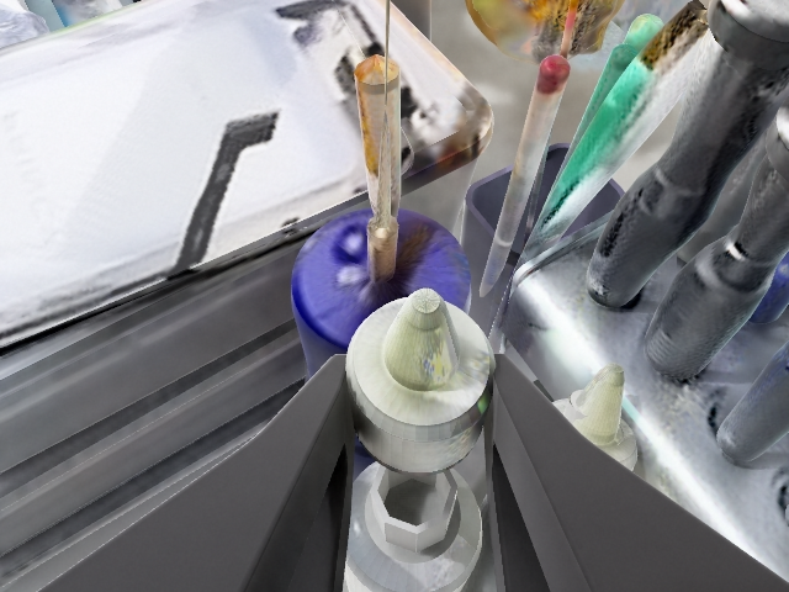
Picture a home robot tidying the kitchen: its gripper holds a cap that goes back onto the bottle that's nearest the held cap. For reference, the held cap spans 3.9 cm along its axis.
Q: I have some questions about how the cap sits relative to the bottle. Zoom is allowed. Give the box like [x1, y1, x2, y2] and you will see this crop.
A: [220, 182, 630, 592]
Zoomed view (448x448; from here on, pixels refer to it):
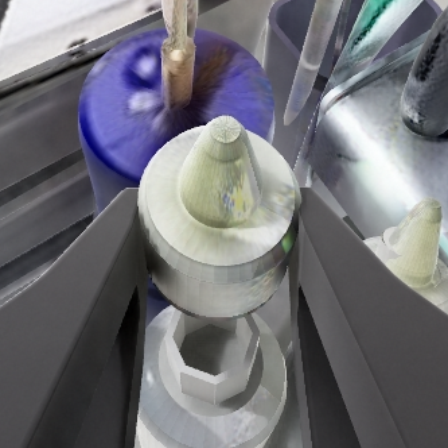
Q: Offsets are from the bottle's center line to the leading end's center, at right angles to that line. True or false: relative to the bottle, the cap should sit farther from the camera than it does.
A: False
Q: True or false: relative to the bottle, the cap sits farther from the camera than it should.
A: True
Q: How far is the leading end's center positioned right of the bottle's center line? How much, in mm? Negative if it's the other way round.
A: 0
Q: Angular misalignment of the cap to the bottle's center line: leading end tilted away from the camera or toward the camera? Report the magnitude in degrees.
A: away, 1 degree
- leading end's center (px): (214, 250)
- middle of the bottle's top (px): (212, 335)
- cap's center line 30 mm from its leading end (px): (217, 162)
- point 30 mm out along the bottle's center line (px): (213, 280)
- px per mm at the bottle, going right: 5.2
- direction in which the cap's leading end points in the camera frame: [0.02, 0.50, 0.86]
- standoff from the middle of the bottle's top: 33 mm
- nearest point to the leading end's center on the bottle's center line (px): (214, 273)
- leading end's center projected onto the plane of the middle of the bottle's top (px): (212, 316)
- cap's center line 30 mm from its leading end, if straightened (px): (217, 158)
